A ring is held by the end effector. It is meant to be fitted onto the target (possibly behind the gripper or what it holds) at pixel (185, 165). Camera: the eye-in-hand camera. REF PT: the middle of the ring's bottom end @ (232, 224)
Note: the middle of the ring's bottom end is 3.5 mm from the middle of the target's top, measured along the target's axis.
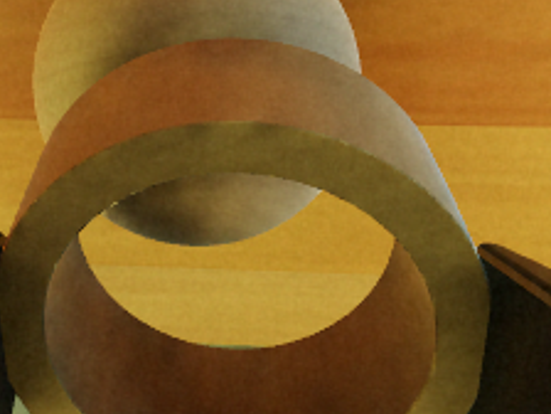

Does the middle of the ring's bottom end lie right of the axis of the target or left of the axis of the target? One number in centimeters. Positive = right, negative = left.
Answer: 0.52
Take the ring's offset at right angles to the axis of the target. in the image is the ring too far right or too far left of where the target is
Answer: too far right
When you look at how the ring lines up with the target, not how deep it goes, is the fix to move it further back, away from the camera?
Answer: No
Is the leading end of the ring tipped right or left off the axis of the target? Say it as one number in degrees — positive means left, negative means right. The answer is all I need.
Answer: 1
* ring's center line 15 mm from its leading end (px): (234, 336)
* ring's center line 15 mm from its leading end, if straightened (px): (232, 335)
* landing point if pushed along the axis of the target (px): (233, 204)
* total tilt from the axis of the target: 1 degree
